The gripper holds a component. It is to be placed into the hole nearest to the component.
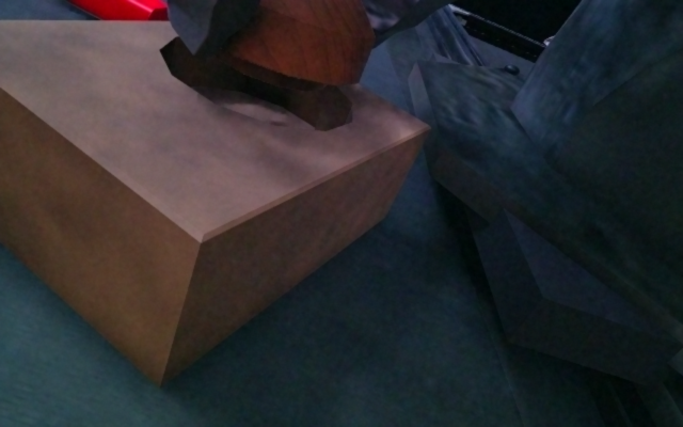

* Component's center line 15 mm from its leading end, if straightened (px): (286, 4)

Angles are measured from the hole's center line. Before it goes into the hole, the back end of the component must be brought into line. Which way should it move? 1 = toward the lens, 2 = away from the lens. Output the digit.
1

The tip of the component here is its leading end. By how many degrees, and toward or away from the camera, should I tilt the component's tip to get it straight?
4 degrees, away from the camera.
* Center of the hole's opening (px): (263, 79)
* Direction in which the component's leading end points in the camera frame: [-0.35, 0.82, 0.45]
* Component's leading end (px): (268, 66)
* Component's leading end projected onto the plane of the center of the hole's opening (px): (263, 80)
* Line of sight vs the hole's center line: 70°
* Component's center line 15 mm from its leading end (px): (286, 4)
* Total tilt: 4°
